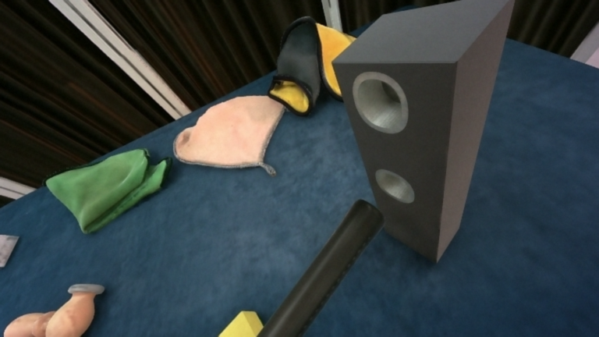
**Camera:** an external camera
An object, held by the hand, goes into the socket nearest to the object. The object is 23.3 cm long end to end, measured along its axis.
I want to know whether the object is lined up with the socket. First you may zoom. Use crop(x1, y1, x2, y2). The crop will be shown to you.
crop(240, 127, 450, 337)
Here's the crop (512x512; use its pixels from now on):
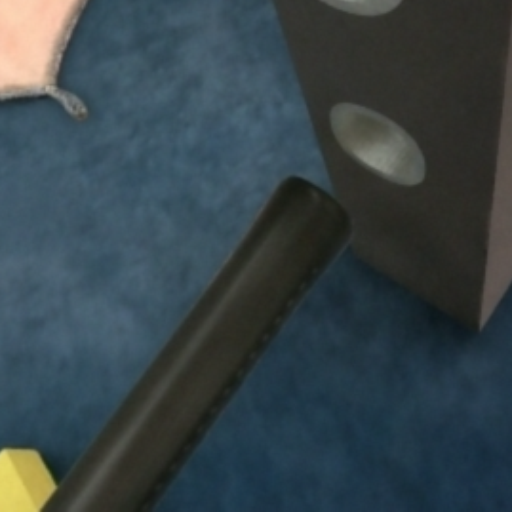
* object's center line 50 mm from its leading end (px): (196, 374)
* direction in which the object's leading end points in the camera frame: [0.63, -0.76, 0.16]
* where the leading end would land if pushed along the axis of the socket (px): (368, 142)
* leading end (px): (322, 200)
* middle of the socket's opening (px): (375, 145)
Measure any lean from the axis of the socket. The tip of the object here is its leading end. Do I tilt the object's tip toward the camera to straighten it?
No.
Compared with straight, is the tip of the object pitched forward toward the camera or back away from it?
The tip is pitched forward toward the camera.
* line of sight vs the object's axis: 77°
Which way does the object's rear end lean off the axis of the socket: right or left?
right
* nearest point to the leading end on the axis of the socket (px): (329, 203)
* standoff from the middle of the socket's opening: 19.4 mm
